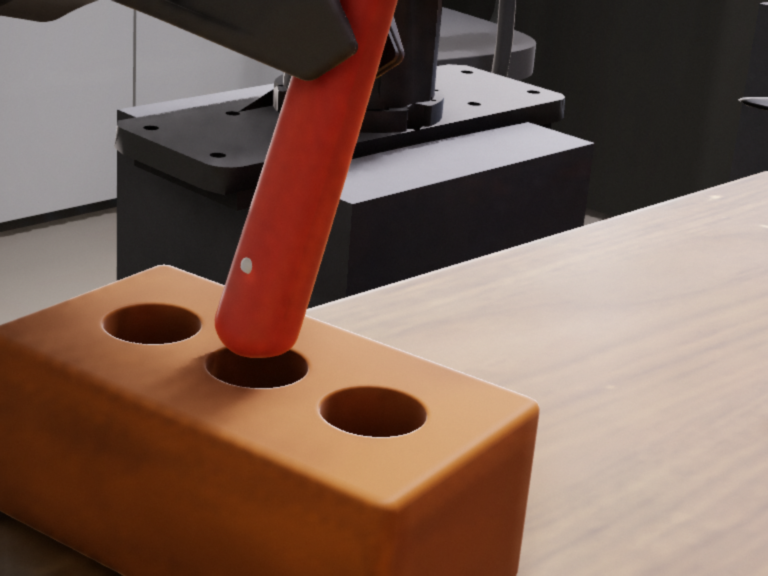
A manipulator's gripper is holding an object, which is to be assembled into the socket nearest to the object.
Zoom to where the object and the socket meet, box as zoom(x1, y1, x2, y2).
zoom(0, 140, 390, 530)
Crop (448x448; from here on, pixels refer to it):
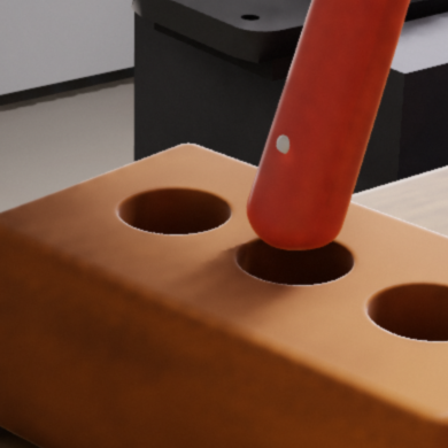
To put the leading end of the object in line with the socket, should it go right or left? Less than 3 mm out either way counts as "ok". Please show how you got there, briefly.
Lower end at [285, 243], socket at [295, 258]
Gap along the axis ≈ 1.9 mm
Pushed straight in, it lands at [285, 253]
Its miss has a component of 10.3 px left
Scale that way ≈ 5.88 px/mm
Offset = 10.3 / 5.88 = 1.8 mm
So: ok
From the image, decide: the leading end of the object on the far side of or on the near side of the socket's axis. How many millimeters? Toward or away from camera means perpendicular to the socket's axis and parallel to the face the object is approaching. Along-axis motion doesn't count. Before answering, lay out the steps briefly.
Lower end at [285, 243], socket at [295, 258]
Gap along the axis ≈ 1.9 mm
Pushed straight in, it lands at [285, 253]
Its miss has a component of 4.2 px to the far side
Scale that way ≈ 2.52 px/mm
Offset = 4.2 / 2.52 = 1.7 mm
So: 1.7 mm to the far side
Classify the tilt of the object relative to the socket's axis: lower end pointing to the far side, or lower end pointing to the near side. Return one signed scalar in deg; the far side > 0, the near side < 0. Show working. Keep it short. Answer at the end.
If it were straight, the object would be seen about 65° from end-on
It's seen about 69° from end-on
Its upper end leans 69 - 65 = 4° to the far side, so its lower end points to the near side
So: -4
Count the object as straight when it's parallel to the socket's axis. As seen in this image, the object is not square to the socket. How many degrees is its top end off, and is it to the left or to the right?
11 degrees, to the right
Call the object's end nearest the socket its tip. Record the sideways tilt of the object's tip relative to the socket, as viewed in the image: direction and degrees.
Left, 11°
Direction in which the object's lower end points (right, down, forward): [-0.25, 0.92, 0.29]
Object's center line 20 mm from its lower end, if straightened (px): [290, 134]
